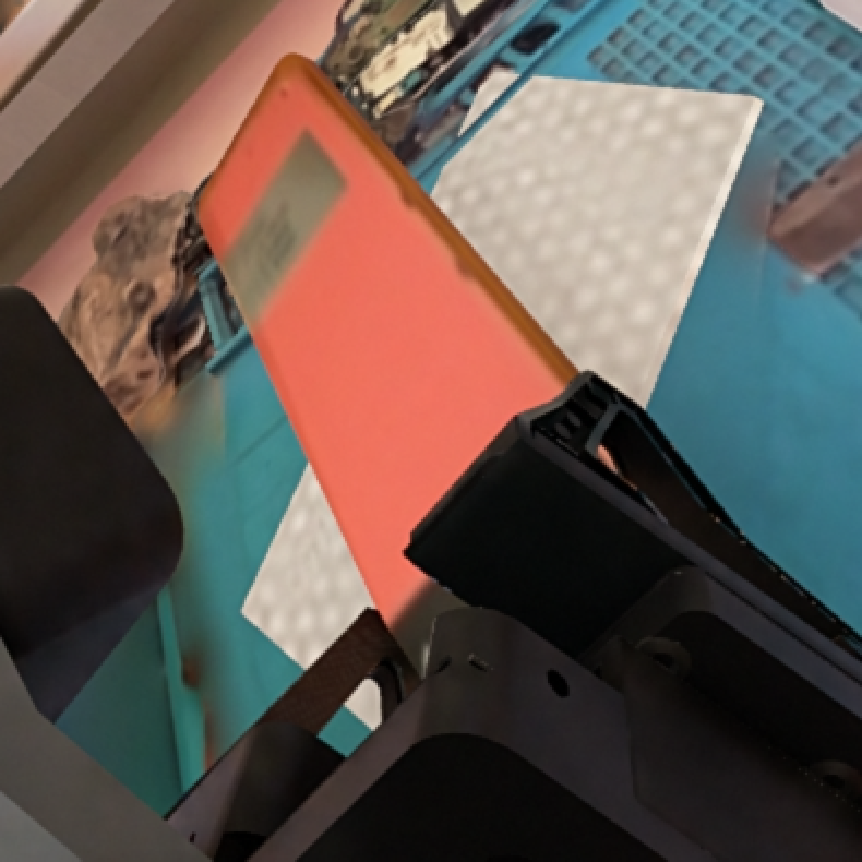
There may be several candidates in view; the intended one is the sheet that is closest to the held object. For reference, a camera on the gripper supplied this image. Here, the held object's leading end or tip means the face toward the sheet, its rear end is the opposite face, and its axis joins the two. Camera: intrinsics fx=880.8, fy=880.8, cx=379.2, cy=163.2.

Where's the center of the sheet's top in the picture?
(481, 363)

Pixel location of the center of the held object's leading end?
(368, 334)

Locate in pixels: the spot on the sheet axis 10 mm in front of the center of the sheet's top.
(460, 350)

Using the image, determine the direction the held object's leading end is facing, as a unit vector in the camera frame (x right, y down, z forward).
[0.69, 0.21, 0.69]

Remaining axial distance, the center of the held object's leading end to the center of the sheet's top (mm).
38 mm

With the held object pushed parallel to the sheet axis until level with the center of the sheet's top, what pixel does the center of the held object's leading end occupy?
(458, 384)

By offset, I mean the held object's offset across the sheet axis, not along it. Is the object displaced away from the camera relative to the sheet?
Yes

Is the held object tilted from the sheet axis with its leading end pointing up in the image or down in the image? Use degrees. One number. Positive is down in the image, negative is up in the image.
-16

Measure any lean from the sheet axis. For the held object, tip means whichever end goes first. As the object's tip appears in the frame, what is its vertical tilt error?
Tip tilted up

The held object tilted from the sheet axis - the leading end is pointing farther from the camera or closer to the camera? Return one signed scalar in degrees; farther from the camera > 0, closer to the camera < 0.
5

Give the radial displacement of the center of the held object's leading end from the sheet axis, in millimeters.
9
